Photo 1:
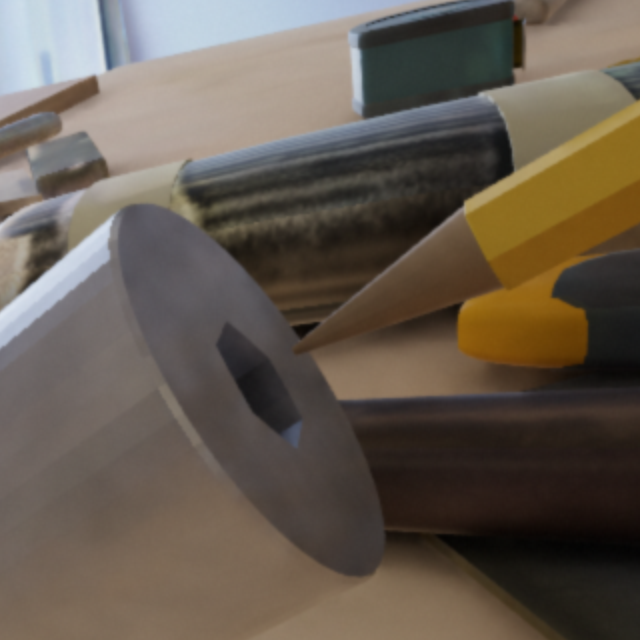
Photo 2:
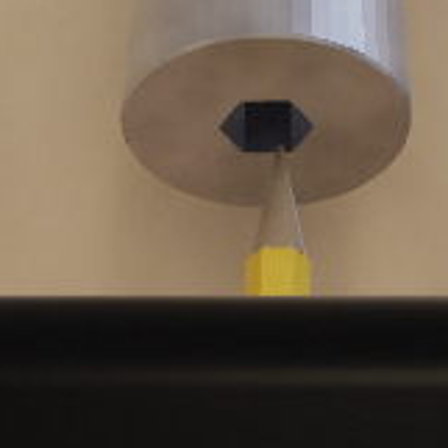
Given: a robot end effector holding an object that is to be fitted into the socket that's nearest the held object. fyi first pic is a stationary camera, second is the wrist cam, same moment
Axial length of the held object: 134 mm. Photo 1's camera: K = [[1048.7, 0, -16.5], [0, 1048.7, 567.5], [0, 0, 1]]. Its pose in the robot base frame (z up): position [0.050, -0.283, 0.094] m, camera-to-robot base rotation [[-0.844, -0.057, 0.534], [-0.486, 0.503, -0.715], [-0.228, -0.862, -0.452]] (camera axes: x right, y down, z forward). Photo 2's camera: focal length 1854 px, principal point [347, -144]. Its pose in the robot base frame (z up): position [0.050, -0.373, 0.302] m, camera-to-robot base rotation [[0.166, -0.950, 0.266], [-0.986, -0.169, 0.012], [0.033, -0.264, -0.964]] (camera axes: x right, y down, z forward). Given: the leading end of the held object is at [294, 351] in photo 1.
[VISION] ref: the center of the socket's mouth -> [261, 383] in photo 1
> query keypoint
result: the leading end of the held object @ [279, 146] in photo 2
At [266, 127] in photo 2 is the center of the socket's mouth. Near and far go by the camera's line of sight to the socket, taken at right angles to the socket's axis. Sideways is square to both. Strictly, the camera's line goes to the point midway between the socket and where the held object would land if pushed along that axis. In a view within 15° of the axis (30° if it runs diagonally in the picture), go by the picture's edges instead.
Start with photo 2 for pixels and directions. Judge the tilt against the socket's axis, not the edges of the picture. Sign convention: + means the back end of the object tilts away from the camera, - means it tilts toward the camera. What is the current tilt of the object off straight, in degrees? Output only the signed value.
+5

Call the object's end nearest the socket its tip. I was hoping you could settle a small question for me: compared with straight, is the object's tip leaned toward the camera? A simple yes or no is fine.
Yes

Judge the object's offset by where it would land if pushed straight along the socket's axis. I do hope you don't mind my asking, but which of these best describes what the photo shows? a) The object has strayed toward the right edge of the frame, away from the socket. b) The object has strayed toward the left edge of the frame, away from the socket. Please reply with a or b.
a
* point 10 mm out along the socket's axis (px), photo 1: [366, 314]
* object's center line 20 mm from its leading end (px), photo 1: [539, 216]
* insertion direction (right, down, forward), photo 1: [-0.69, 0.45, 0.57]
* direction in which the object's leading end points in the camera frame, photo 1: [-0.74, 0.38, 0.56]
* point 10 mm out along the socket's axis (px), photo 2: [266, 191]
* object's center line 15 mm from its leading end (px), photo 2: [278, 252]
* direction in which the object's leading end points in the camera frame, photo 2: [-0.01, -0.77, 0.64]
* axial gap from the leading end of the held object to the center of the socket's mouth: 3.4 mm
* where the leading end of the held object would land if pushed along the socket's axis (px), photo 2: [279, 125]
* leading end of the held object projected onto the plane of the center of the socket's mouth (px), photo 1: [261, 373]
